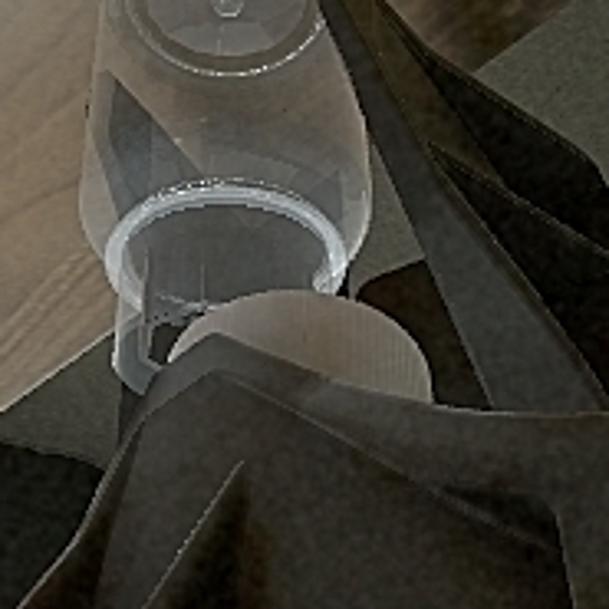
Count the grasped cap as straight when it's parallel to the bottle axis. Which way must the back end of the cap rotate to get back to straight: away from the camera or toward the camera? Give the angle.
Away from the camera, 16°
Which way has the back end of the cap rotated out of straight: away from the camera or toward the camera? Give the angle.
Toward the camera, 16°
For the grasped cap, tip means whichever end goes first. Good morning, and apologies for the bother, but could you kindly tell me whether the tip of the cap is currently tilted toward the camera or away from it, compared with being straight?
Away
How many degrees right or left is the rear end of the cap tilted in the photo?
4° left.
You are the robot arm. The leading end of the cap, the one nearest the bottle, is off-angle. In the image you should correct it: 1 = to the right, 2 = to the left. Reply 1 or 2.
2
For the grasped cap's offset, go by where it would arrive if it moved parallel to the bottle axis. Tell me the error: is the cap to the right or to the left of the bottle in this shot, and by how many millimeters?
To the right, 10.0 millimeters
